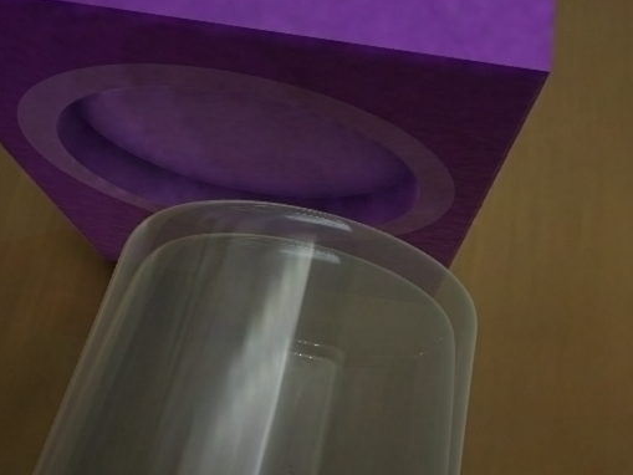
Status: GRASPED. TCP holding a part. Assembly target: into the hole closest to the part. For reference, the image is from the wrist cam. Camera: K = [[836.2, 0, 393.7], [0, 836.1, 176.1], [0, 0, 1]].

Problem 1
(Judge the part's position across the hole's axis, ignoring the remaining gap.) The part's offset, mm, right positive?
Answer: 18.6 mm
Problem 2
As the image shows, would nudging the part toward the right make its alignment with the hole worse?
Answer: Yes
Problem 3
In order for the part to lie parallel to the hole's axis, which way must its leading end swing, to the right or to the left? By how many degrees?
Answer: 5 deg left
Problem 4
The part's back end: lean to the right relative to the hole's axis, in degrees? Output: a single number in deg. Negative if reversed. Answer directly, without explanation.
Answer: -5
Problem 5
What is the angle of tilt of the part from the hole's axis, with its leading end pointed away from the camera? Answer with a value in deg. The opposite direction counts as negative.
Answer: 7
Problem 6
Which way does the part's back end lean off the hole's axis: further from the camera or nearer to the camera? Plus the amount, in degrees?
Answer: 7 deg nearer
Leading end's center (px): (306, 277)
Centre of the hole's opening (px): (242, 172)
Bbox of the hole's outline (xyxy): [56, 85, 417, 231]
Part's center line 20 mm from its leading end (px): (284, 363)
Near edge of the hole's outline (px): (246, 94)
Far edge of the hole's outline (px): (238, 225)
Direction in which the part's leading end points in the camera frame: [0.18, -0.85, 0.50]
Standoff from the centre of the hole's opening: 22.5 mm
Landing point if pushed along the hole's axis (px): (321, 184)
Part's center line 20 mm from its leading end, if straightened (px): (291, 367)
